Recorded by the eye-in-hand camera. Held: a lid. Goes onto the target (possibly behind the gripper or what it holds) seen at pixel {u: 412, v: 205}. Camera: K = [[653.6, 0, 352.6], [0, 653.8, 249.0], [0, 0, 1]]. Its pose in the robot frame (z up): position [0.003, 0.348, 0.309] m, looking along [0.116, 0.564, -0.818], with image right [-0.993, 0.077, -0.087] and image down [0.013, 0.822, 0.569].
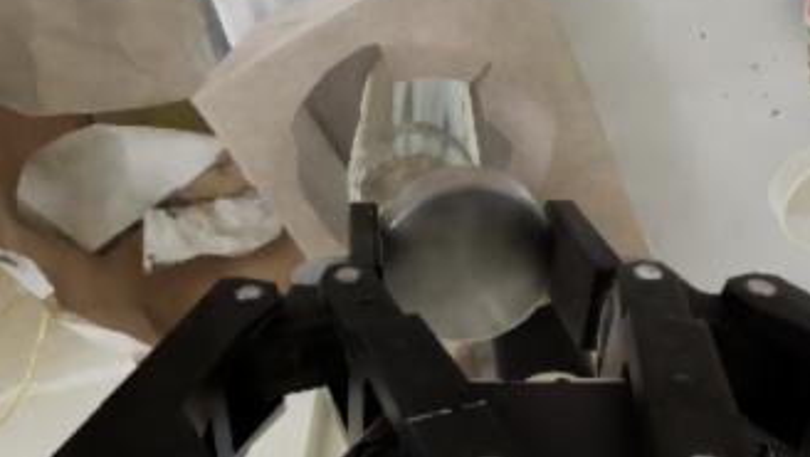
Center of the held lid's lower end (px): [458, 245]
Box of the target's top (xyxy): [349, 147, 477, 256]
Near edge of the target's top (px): [410, 147]
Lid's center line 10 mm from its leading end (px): [465, 263]
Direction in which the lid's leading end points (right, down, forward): [-0.02, -0.44, 0.90]
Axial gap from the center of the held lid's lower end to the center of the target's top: 3.1 cm
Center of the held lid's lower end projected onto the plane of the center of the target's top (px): [453, 188]
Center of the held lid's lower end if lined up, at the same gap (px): [411, 263]
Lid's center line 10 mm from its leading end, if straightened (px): [460, 268]
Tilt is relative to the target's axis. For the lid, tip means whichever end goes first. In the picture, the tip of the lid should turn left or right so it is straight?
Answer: right
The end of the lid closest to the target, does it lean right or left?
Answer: It leans left.
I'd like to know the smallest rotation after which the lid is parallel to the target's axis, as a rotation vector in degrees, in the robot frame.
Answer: [-8, 7, 0]
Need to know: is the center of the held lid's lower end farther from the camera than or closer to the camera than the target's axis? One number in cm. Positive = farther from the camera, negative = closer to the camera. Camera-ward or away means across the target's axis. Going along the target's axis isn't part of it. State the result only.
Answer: -0.5
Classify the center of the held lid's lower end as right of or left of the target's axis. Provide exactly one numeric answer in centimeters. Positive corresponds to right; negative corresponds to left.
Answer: 1.2
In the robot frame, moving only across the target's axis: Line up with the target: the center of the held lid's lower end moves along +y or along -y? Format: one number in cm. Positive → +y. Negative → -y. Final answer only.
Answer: 0.6
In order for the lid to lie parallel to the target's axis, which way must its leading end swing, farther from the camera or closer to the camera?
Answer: Closer
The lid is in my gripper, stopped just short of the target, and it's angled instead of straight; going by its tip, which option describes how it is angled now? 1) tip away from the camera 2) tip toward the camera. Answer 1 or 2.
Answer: 1
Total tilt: 11°
